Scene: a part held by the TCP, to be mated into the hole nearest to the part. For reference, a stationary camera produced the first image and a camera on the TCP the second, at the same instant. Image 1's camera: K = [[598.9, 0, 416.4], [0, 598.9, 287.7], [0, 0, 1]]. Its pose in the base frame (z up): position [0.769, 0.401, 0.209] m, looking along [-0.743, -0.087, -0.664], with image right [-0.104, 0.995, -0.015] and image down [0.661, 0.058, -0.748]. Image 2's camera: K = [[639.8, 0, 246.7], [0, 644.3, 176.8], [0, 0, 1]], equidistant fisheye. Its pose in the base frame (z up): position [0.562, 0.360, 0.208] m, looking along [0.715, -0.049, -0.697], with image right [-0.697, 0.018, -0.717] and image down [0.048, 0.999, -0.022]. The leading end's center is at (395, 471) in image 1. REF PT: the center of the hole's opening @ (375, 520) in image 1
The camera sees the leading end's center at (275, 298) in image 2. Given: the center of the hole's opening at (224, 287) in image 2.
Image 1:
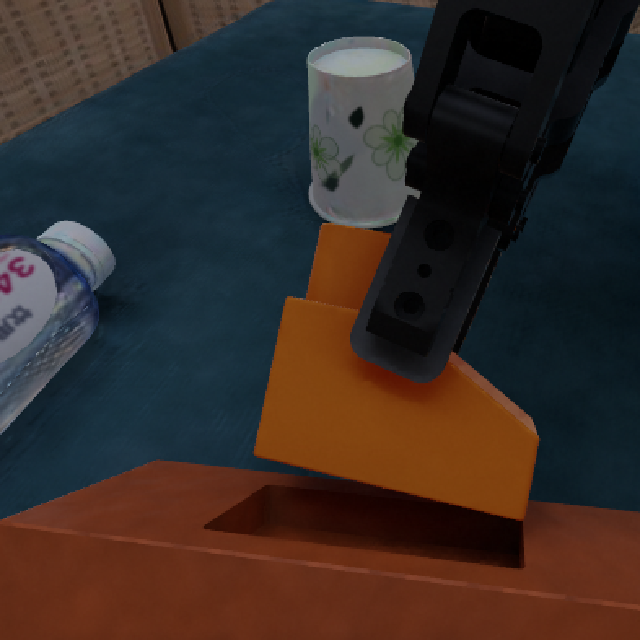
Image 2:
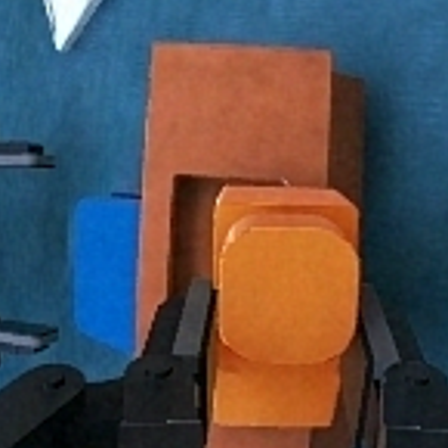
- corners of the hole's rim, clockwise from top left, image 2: (172, 173), (288, 179), (275, 397), (162, 390)
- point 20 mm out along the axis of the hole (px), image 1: (380, 430)

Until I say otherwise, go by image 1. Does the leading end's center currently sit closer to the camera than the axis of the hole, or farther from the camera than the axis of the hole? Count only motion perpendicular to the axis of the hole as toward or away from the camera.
farther

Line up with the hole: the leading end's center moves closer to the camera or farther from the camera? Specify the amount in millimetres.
closer, 14.8 mm
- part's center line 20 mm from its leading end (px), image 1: (410, 393)
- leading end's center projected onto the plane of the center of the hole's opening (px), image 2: (275, 294)
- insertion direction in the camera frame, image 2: [0.02, 0.05, 1.00]
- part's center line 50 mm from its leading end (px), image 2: (283, 360)
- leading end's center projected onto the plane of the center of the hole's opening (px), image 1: (393, 500)

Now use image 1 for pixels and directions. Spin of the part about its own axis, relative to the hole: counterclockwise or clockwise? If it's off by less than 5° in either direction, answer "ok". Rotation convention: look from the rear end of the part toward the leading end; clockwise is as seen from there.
ok
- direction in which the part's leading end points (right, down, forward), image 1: [-0.19, 0.98, -0.05]
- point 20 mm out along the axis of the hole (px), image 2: (220, 297)
